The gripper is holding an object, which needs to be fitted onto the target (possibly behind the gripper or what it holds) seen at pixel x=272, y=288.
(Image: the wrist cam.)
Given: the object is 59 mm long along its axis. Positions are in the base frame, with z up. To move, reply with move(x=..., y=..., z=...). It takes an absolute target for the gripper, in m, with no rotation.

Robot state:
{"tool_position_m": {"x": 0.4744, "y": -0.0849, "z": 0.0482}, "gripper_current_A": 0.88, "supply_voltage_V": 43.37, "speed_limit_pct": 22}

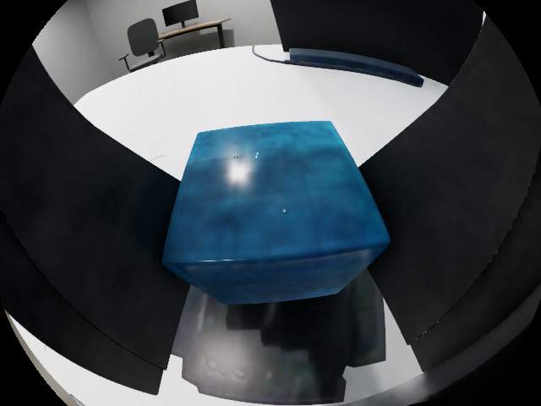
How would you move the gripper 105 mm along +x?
move(x=0.5794, y=-0.0849, z=0.0482)
